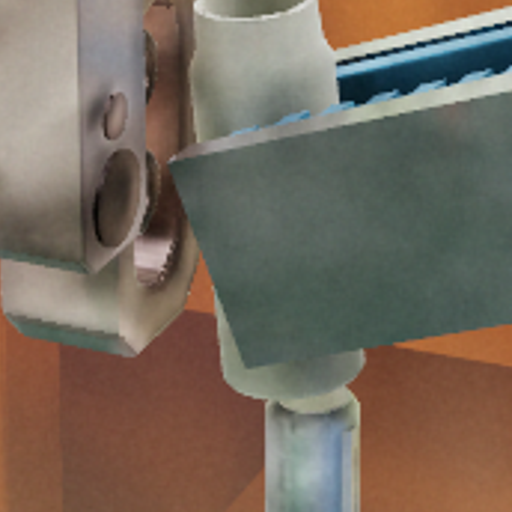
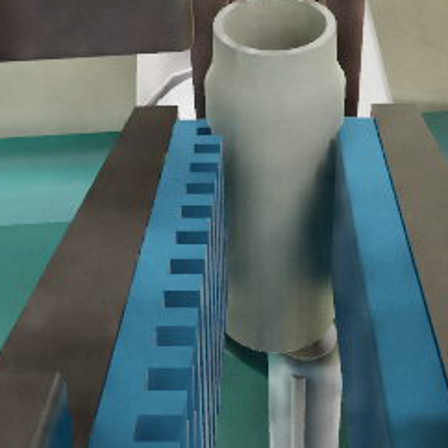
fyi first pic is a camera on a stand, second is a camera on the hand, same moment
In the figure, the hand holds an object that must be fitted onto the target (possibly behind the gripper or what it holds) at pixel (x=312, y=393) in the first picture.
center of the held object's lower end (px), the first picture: [294, 372]
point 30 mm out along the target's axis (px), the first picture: [313, 37]
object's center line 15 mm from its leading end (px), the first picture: [275, 193]
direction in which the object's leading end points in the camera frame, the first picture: [0.09, 0.92, 0.39]
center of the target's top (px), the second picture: [306, 333]
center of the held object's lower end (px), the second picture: [276, 312]
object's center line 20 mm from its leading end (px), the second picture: [274, 137]
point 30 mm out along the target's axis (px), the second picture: [312, 87]
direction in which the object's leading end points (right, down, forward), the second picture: [0.02, 0.76, 0.65]
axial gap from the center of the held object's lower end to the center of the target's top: 3.1 mm
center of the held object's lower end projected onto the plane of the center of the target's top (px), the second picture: [276, 333]
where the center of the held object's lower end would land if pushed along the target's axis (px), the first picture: [294, 408]
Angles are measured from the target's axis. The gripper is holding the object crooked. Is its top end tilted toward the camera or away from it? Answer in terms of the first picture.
away
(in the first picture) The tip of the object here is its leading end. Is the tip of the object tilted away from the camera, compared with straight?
No
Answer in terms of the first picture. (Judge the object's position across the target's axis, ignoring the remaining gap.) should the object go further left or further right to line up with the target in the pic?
further right
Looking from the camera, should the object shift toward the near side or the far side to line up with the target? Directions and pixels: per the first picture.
Far side
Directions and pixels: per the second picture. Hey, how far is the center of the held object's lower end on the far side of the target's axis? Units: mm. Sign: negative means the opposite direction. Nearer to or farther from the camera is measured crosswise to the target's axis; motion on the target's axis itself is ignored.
0.1
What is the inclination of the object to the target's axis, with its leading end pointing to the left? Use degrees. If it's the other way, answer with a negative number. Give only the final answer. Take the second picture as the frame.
0
